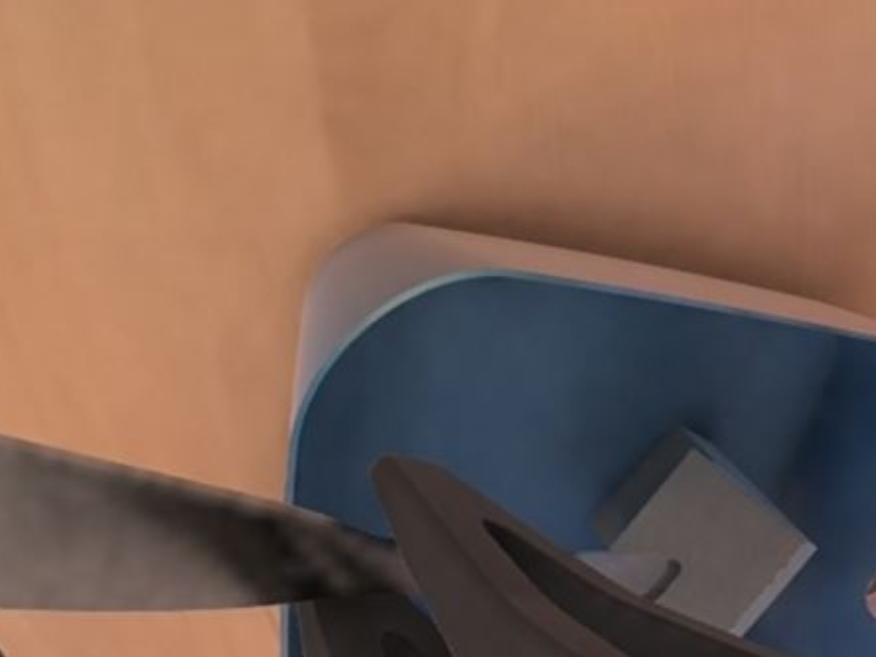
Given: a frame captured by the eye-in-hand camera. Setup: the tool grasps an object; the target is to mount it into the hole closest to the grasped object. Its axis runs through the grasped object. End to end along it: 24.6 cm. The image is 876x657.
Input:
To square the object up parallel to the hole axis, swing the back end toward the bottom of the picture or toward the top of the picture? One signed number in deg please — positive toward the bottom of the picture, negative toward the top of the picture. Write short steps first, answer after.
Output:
Leading end at (654, 576)
50 mm back along its center line: (578, 575)
If it were straight, that would be at (581, 572)
The difference has a component of 3.0 px toward the bottom of the picture
At about 4.86 px/mm, that's 3.0 / 4.86 = 0.6 mm
Its back end leans asin(0.6 / 50) = 1° that way, so its leading end points toward the top of the picture
Answer: -1
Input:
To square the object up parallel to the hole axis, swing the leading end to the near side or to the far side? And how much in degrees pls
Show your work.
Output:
If it were straight, the object would be seen about 17° from end-on
It's seen about 18° from end-on
Its back end leans 18 - 17 = 1° to the far side, so its leading end points to the near side
Answer: 1° to the far side
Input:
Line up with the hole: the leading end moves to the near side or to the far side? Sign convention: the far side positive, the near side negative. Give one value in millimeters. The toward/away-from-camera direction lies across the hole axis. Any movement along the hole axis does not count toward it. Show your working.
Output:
Leading end at (654, 576), hole at (661, 580)
Gap along the axis ≈ 33.9 mm
Pushed straight in, it lands at (686, 578)
Its miss has a component of 25.3 px to the near side
Scale that way ≈ 3.07 px/mm
Offset = 25.3 / 3.07 = 8.2 mm
Answer: 8.2
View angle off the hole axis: 17°
